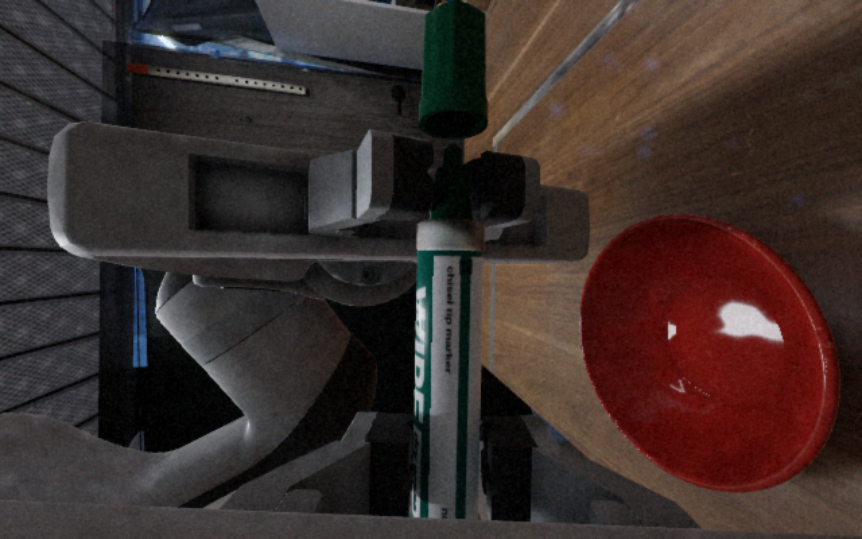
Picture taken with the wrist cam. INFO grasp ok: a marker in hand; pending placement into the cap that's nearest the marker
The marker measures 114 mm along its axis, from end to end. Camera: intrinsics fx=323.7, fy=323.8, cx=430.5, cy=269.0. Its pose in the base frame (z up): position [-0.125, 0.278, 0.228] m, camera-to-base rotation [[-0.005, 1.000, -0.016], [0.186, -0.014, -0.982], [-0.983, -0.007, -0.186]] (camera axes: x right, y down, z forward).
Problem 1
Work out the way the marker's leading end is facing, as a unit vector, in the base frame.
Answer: [-1.00, 0.03, -0.01]
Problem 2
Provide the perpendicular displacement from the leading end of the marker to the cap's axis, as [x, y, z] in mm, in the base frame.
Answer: [0.0, -3.2, -0.9]
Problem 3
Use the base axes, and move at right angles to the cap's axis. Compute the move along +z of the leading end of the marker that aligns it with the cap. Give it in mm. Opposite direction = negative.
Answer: -0.9
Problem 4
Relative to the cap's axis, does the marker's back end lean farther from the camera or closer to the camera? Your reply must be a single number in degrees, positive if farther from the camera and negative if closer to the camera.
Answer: 2
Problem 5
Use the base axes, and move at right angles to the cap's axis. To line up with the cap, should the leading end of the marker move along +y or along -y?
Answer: -y
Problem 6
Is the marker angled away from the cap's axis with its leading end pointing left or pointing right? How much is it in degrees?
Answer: 1° right
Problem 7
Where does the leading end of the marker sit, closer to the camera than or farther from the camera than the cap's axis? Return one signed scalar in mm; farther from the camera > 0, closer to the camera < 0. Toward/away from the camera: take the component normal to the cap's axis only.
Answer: -3.3
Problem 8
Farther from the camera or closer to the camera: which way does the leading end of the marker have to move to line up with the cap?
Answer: Farther
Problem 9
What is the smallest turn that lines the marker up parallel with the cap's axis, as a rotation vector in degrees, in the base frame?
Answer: [0, 0, 2]
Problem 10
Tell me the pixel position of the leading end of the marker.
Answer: (452, 141)
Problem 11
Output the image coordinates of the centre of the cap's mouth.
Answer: (453, 125)
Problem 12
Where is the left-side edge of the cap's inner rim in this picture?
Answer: (424, 125)
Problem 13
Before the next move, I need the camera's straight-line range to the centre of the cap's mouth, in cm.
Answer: 9.1 cm
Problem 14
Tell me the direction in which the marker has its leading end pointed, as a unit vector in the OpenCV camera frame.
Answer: [0.02, -1.00, -0.02]
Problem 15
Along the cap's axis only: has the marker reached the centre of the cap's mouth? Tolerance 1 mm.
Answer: No
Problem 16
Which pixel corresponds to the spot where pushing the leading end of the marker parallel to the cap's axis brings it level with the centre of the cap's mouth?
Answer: (453, 119)
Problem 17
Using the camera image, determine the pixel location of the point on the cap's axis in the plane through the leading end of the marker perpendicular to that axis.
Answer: (453, 147)
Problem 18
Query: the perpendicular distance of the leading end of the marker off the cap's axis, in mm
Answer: 3.3
